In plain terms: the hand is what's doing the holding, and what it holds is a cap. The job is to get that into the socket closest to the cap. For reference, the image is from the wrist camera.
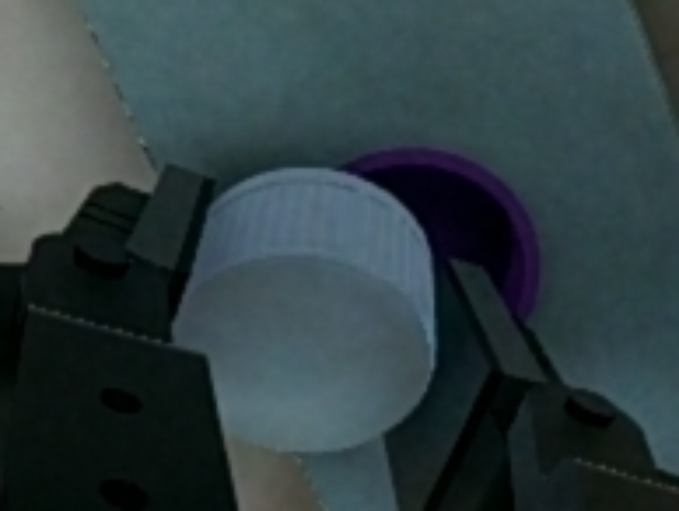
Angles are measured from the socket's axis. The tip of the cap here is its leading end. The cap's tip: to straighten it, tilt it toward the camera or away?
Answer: Away, by 14°.

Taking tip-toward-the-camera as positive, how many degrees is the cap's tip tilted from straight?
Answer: 14 degrees

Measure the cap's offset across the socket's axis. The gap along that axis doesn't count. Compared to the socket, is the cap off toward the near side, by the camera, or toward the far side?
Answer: Toward the near side, 5.5 mm.

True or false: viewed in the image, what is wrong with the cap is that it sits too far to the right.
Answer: False

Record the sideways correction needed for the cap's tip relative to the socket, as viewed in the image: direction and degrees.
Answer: Left, 3°

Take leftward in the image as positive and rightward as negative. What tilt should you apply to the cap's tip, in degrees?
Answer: 3°

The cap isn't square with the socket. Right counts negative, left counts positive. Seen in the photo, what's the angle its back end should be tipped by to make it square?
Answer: -3°
